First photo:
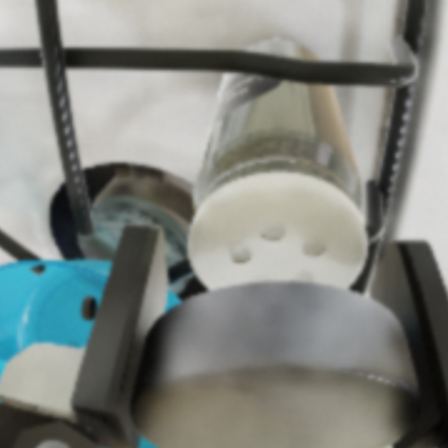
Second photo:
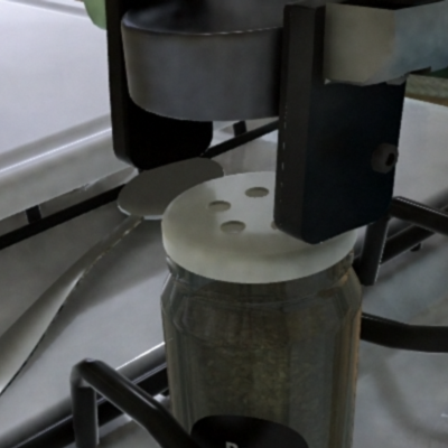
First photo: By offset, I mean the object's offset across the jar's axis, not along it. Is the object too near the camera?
Yes
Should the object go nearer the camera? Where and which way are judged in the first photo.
No
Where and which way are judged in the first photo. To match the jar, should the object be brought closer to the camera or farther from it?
Farther
